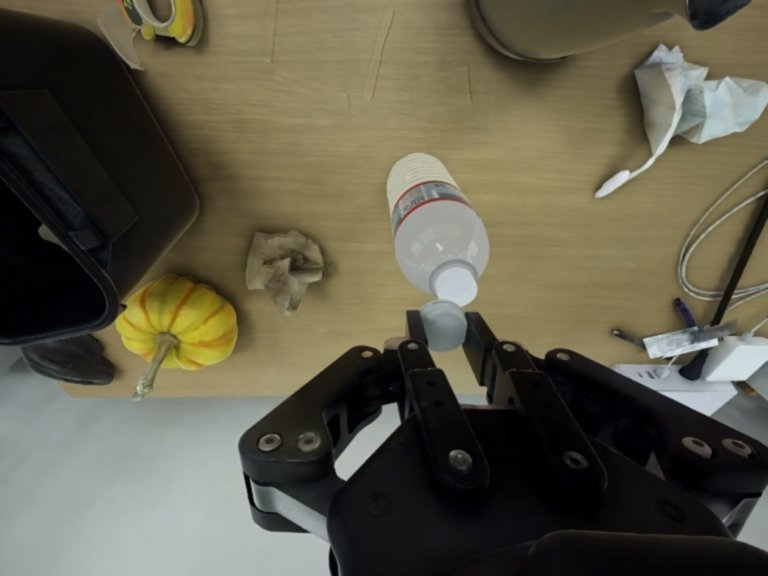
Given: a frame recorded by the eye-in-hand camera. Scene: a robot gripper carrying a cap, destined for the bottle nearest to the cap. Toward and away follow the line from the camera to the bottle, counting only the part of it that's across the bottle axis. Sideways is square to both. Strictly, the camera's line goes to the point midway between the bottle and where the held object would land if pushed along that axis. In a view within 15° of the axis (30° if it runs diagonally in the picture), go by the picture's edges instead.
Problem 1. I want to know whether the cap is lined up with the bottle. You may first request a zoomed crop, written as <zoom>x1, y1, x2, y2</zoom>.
<zoom>380, 250, 500, 370</zoom>
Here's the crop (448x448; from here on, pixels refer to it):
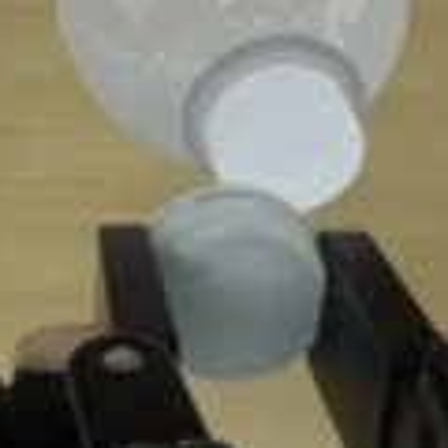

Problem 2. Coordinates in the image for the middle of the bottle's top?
(290, 159)

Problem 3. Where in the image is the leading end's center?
(223, 266)

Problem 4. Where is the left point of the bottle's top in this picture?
(217, 181)

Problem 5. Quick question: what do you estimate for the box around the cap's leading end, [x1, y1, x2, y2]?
[130, 183, 318, 343]

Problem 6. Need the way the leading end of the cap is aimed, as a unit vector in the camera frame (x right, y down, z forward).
[0.02, -0.43, 0.90]

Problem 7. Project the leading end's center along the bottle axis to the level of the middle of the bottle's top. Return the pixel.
(213, 227)

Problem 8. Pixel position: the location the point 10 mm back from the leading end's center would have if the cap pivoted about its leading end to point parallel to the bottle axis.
(236, 313)

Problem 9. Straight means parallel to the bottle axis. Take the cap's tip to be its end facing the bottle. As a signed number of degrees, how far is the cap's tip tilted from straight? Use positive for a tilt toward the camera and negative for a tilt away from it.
-11°

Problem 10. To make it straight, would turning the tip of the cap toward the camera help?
Yes

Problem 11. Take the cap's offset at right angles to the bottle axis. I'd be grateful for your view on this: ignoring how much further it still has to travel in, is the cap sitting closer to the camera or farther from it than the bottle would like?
farther

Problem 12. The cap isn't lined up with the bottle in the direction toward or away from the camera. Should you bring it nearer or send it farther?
Nearer

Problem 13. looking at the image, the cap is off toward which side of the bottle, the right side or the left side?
the left side

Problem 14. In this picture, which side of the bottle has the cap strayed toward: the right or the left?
It has strayed toward the left.
